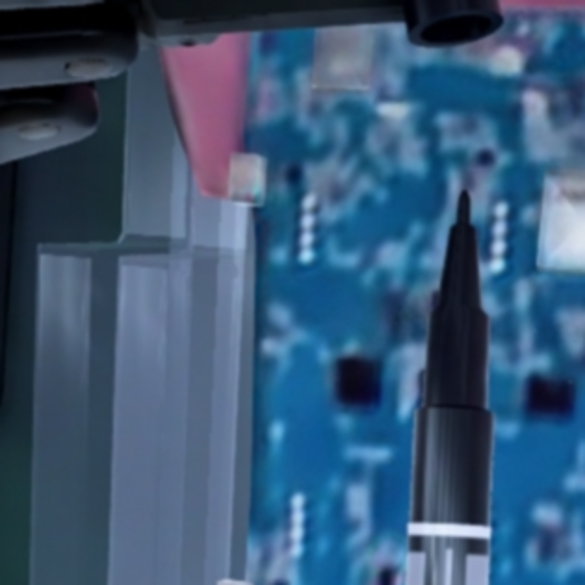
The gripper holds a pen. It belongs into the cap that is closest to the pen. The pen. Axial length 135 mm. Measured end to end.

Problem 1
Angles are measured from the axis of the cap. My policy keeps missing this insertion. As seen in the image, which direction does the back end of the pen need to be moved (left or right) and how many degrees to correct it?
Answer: Right, 11.9 degrees
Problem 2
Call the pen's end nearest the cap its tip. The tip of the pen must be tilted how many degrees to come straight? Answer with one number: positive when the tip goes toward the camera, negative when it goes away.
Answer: +3.8°
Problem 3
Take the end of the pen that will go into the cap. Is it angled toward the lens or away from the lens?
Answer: Away from the lens
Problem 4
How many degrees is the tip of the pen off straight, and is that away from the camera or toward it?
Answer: 3.8°, away from the camera
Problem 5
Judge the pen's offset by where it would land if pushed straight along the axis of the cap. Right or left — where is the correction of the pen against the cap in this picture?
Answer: Right
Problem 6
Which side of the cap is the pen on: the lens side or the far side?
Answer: the far side
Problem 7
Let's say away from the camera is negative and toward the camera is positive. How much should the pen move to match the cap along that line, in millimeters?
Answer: +8.7 mm
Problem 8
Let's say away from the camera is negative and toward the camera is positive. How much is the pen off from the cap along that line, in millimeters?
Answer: -8.7 mm
